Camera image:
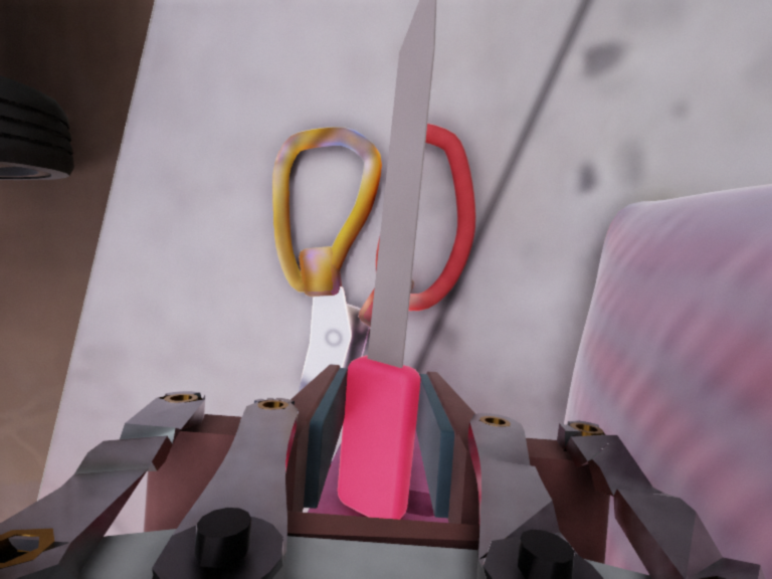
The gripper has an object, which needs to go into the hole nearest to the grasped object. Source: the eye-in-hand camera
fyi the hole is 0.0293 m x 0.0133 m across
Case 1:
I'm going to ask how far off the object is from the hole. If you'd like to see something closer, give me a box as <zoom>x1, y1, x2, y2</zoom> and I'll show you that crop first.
<zoom>210, 180, 580, 550</zoom>
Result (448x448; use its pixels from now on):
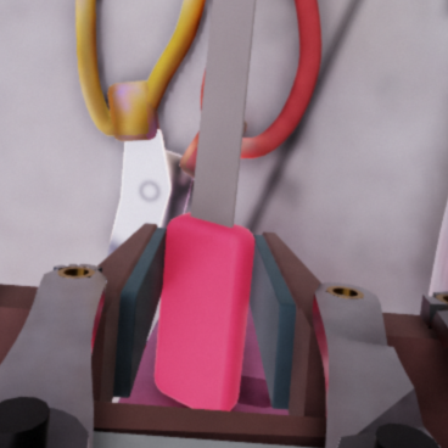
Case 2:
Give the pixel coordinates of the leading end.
(194, 399)
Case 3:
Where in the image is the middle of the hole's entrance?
(229, 386)
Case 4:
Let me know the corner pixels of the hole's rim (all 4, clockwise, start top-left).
(189, 366), (274, 381), (273, 409), (181, 393)
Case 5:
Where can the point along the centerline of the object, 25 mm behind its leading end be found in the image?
(201, 324)
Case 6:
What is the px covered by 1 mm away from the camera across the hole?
2.1
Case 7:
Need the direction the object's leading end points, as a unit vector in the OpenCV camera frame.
[-0.09, 0.99, 0.14]
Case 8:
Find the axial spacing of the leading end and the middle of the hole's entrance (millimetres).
1
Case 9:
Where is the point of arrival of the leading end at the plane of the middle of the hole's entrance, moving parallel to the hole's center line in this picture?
(194, 402)
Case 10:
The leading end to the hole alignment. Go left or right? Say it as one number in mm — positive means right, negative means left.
+11
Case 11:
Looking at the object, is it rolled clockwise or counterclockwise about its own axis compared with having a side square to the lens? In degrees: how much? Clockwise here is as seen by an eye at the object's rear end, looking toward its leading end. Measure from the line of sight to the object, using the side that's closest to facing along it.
29° clockwise
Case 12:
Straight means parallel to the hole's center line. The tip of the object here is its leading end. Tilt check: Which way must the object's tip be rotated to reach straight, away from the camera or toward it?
The tip must be rotated 2° away from the camera.
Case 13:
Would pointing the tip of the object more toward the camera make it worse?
Yes
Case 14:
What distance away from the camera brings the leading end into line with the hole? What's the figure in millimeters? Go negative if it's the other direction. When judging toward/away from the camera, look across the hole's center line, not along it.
+9
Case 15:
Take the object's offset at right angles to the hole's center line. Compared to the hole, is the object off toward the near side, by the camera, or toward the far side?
Toward the near side, 9 mm.
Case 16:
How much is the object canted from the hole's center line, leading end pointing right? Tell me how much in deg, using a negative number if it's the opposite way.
-1
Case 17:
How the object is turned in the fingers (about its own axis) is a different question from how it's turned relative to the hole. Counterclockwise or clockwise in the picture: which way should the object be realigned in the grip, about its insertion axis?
counterclockwise
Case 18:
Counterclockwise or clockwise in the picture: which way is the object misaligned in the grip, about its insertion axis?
clockwise
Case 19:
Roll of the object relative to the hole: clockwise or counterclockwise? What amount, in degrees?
22° clockwise
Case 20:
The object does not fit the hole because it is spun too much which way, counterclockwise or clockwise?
clockwise
